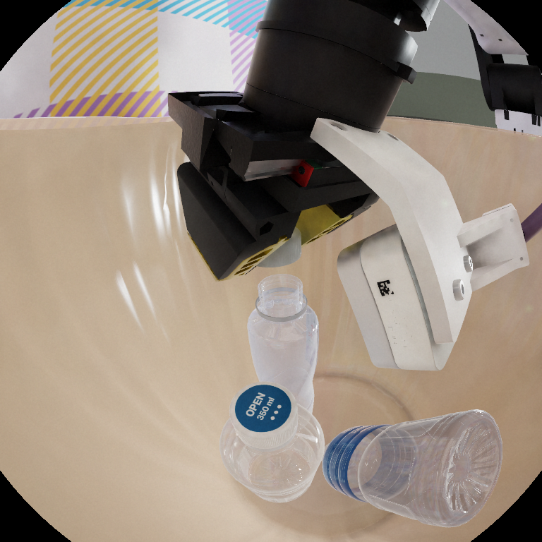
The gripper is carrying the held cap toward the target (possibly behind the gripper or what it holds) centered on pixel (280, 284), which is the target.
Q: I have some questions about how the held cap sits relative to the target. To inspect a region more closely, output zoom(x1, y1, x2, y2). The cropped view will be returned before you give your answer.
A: zoom(220, 210, 320, 310)
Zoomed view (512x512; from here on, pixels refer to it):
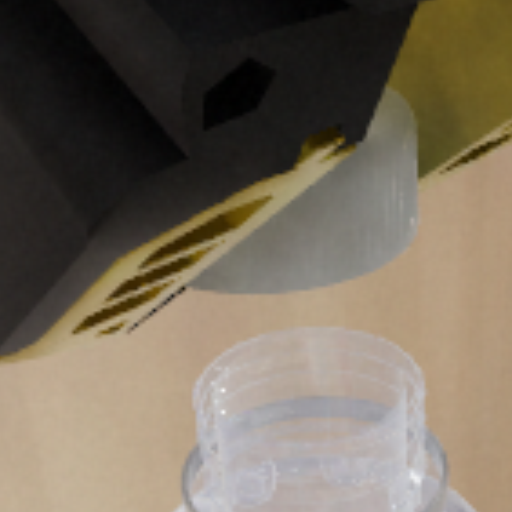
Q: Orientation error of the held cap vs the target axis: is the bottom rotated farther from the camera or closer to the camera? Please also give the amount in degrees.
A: 0°
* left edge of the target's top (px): (191, 390)
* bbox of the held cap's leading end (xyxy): [125, 171, 418, 295]
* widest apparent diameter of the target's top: 233 px
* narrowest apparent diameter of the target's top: 124 px
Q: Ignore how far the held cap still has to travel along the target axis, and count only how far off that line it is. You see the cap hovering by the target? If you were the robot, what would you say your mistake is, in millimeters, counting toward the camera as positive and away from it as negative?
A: -4.5 mm
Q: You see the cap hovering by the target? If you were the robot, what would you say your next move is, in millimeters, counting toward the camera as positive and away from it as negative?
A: +4.5 mm
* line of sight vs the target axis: 58°
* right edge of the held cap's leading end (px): (417, 217)
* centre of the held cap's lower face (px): (271, 226)
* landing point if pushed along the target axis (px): (283, 364)
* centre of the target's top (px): (308, 381)
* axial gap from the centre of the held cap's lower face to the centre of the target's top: 19.2 mm
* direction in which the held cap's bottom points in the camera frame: [0.07, 0.88, 0.48]
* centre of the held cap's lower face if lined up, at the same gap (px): (298, 240)
